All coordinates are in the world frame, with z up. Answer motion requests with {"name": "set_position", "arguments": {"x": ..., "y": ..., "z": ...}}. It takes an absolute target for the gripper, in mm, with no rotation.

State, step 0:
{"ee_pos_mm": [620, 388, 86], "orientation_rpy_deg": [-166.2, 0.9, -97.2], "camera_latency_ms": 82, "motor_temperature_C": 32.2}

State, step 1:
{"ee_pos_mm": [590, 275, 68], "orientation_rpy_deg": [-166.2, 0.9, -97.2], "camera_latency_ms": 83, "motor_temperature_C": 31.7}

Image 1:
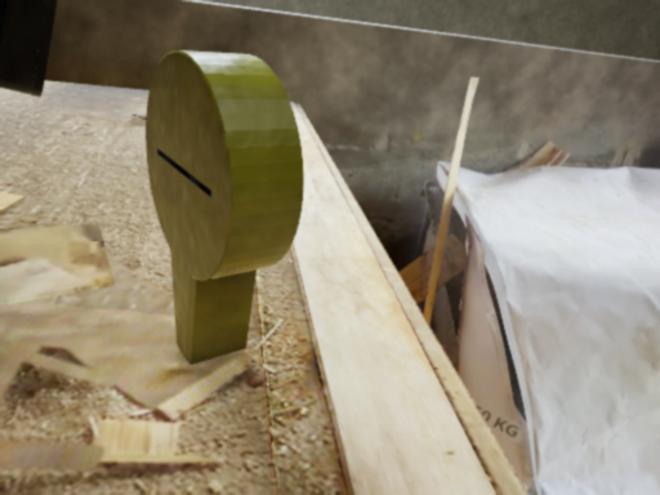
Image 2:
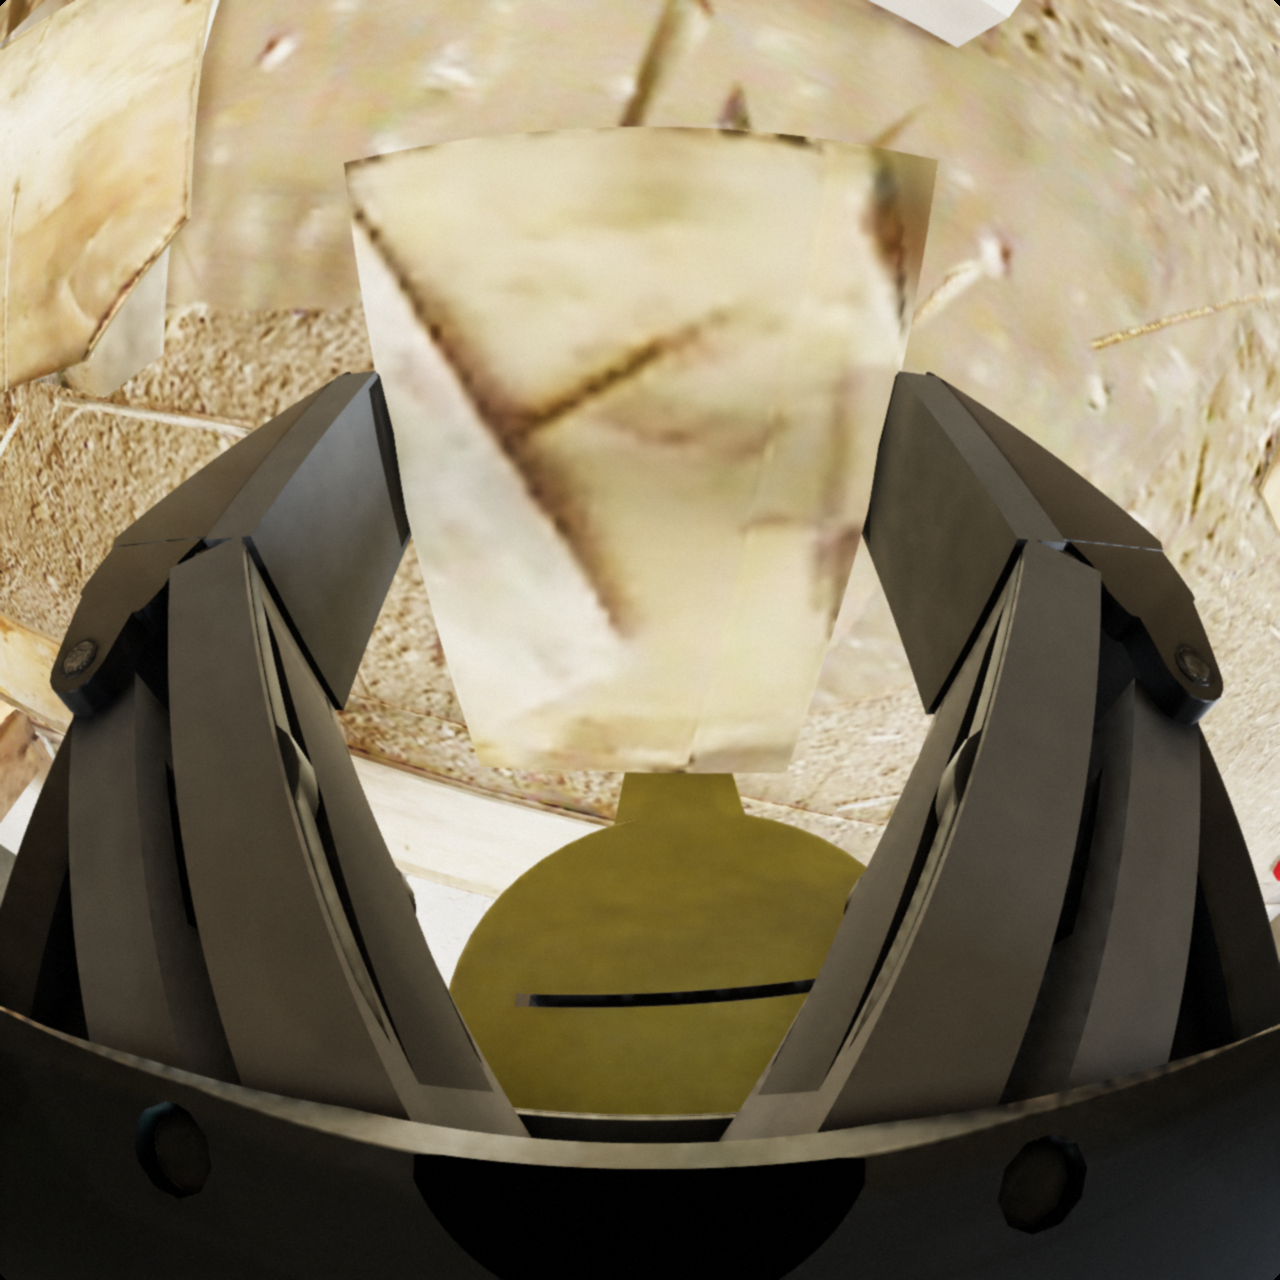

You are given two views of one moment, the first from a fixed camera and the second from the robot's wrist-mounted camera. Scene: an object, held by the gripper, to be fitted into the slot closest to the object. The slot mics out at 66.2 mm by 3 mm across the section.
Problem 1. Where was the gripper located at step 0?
[620, 388, 86]
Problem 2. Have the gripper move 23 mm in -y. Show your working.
Now at [590, 275, 68]
Move by [0, -23, 0]
x: 590 + 0 = 590
y: 275 - 23 = 252
z: 68 + 0 = 68
Answer: {"name": "set_position", "arguments": {"x": 590, "y": 252, "z": 68}}
